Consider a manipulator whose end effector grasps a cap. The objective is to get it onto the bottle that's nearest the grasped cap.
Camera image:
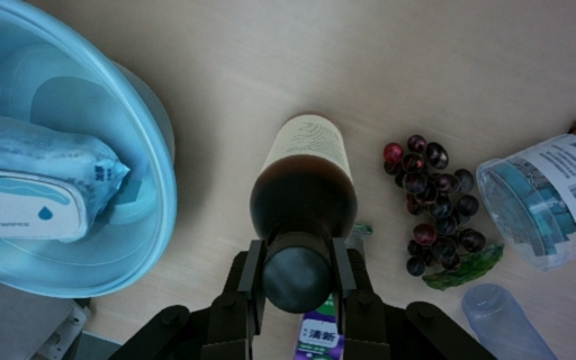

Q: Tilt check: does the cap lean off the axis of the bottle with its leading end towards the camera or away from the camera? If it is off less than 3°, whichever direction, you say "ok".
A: Away

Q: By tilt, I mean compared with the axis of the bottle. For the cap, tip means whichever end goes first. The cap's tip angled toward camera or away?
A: away

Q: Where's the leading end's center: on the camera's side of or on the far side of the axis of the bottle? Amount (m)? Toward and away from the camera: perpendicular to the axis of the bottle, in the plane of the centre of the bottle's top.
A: 0.0002 m to the far side

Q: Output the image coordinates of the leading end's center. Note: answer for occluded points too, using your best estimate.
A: [298, 263]

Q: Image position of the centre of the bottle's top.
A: [299, 245]

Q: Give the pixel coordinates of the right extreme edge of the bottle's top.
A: [331, 248]

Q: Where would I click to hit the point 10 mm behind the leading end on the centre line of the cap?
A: [297, 273]

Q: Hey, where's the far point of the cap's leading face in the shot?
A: [295, 294]

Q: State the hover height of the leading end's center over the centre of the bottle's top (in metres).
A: 0.0135

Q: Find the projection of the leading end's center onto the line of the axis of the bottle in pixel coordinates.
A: [297, 263]

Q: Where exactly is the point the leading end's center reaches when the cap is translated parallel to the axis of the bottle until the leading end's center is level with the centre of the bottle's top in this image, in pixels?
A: [299, 245]

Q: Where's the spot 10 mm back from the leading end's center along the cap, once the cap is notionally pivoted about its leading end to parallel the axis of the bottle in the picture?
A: [296, 278]

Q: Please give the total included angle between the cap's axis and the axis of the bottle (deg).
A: 16
